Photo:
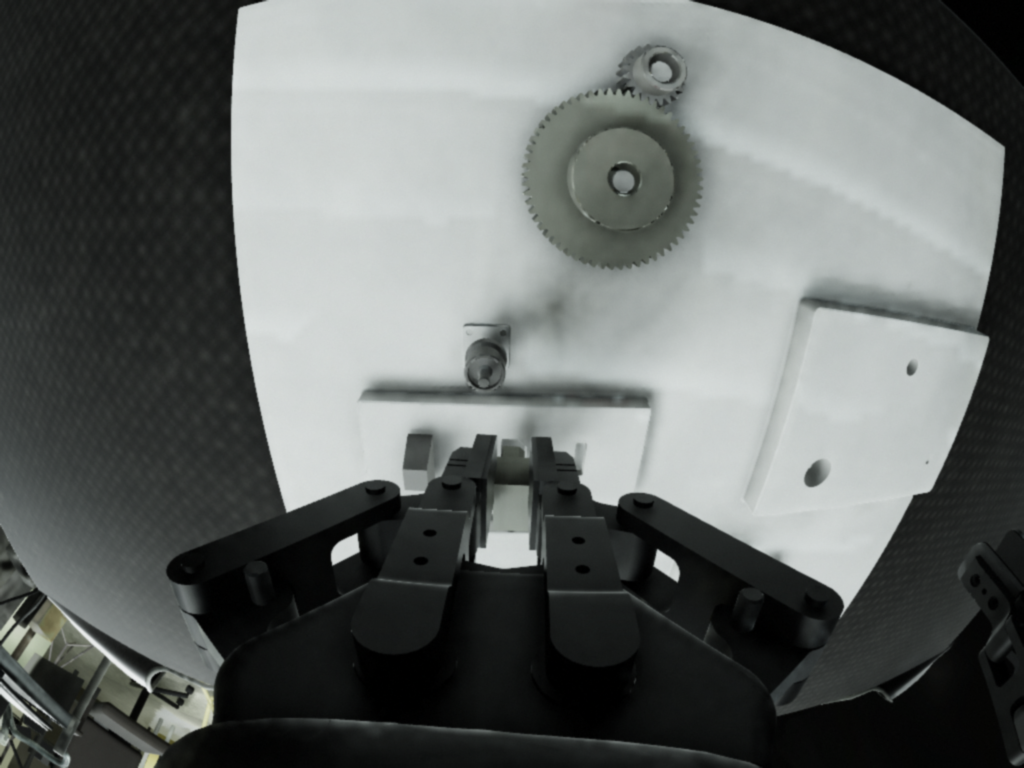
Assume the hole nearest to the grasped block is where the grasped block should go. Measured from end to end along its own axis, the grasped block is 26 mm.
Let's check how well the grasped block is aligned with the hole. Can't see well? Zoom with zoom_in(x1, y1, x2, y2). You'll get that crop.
zoom_in(460, 400, 580, 520)
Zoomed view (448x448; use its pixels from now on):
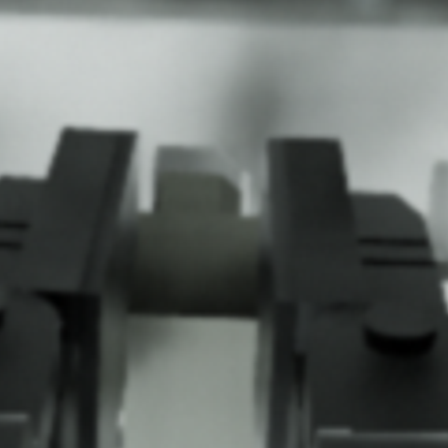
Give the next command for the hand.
Swing the grasped block's back end 3 deg right, pivoting on its leading end. Move the grasped block 3.4 mm away from the camera. Then push it straight in.
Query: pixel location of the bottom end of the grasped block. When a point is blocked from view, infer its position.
[200, 239]
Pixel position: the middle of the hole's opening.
[200, 220]
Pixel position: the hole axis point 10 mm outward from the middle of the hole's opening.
[202, 274]
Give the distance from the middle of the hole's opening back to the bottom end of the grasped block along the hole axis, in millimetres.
8.5 mm
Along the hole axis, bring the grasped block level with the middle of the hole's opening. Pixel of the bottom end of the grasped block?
[198, 194]
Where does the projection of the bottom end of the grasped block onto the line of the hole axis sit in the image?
[201, 265]
